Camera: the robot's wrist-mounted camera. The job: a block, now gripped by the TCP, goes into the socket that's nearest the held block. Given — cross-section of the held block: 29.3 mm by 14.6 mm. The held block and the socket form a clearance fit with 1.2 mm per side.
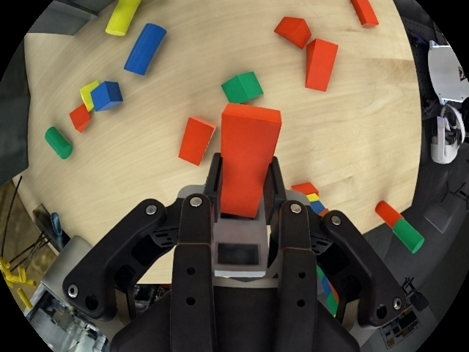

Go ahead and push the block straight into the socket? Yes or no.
No. Turn the block 8° counterclockwise, as seen from its tail end. Then slide it straight in.
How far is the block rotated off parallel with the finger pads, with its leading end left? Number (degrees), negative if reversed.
1
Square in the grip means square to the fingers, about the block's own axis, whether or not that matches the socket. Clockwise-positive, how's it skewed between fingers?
+7°
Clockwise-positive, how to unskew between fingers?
-7°
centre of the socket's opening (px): (238, 210)
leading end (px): (238, 208)
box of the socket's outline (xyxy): [219, 201, 256, 219]
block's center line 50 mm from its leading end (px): (245, 166)
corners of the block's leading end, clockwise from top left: (223, 198), (256, 204), (254, 218), (220, 212)
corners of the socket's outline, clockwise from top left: (221, 201), (256, 203), (256, 219), (219, 218)
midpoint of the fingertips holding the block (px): (244, 165)
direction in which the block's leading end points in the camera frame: [-0.06, 0.68, 0.73]
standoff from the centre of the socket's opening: 3.4 mm
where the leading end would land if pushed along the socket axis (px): (238, 210)
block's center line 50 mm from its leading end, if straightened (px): (246, 167)
